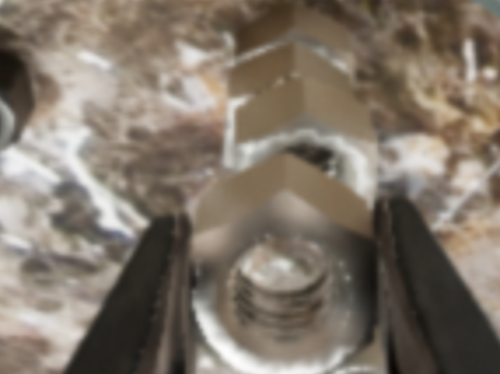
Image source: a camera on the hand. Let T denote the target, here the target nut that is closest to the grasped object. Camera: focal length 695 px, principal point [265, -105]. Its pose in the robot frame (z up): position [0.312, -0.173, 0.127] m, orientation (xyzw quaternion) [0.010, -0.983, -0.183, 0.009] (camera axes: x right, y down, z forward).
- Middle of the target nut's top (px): [304, 184]
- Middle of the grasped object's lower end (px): [281, 238]
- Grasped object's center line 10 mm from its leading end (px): [283, 285]
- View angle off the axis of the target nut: 43.9°
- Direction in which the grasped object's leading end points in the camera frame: [0.01, -0.11, 0.99]
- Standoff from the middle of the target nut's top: 14 mm
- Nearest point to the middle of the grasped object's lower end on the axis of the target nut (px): [311, 259]
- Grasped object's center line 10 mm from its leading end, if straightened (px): [284, 301]
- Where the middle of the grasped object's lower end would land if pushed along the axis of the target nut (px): [278, 165]
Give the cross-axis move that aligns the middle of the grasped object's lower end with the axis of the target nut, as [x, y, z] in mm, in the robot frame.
[-4.4, 4.0, 0.0]
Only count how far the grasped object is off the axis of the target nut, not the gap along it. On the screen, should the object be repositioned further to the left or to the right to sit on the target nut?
It should be repositioned further to the right.
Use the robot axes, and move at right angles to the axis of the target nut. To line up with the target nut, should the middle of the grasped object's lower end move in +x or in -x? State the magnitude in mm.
4 mm -x
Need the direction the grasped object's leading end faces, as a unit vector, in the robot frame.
[-0.03, 0.26, -0.97]
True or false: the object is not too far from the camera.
True
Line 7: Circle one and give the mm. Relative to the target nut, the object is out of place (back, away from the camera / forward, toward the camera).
Forward, toward the camera, 4 mm
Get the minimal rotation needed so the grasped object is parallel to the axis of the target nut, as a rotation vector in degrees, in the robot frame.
[-15, -1, 0]
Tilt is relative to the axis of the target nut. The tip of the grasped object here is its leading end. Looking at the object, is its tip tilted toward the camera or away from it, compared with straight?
away
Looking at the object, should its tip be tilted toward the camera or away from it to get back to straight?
toward
